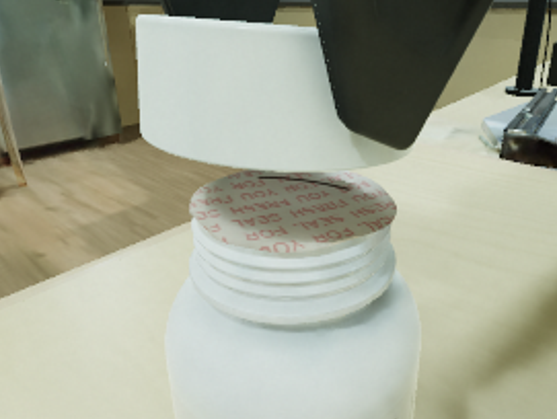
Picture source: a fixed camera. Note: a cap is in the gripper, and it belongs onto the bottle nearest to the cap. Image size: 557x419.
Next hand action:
Tilt the cap's tail end 4° left and 2° to the near side, pivoting on its lower end. Then guide it straight on.
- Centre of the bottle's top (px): [291, 198]
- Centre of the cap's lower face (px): [282, 131]
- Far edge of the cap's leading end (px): [282, 107]
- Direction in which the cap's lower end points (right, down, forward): [-0.08, 0.95, 0.31]
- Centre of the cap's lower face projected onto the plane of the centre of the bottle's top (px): [284, 201]
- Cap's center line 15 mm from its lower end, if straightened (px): [279, 38]
